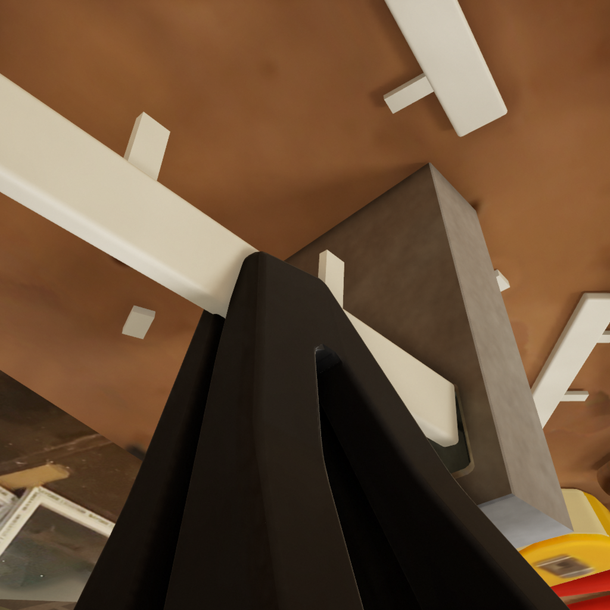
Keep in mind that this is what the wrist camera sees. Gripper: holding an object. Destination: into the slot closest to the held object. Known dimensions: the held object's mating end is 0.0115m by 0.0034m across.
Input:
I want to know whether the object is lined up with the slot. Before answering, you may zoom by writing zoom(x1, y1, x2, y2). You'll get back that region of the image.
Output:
zoom(340, 240, 570, 470)
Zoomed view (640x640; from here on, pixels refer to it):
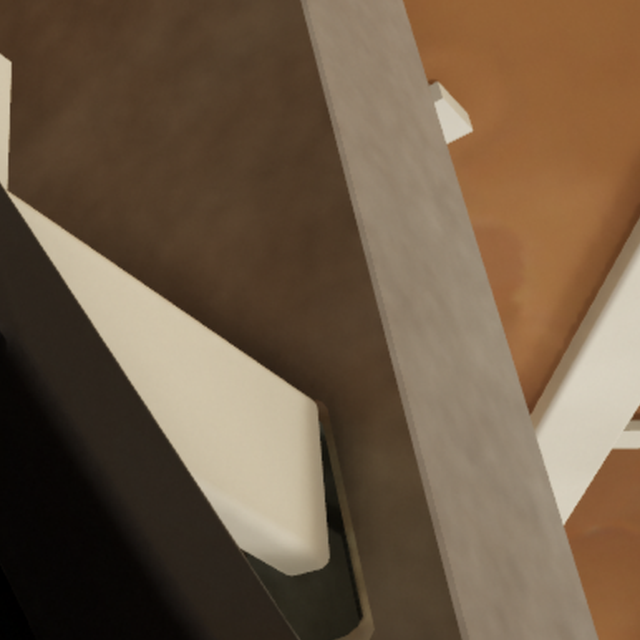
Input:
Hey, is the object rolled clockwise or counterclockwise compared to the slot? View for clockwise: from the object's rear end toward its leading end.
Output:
Clockwise
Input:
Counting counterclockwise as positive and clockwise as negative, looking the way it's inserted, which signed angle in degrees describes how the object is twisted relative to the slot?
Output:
-8°
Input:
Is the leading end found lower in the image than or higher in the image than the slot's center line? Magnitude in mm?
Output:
2.8 mm higher
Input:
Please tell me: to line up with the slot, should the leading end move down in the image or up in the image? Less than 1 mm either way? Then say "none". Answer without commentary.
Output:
Down
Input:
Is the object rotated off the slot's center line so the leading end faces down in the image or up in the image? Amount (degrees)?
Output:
1° up
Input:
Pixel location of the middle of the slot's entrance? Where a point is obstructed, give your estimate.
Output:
[293, 534]
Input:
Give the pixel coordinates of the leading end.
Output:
[305, 489]
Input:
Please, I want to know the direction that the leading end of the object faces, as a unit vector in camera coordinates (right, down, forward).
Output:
[0.68, 0.45, 0.57]
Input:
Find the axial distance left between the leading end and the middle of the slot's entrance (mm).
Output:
1.0
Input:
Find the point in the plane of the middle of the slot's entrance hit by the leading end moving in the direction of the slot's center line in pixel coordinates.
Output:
[313, 494]
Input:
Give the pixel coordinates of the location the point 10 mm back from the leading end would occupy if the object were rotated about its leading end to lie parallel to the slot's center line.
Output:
[214, 427]
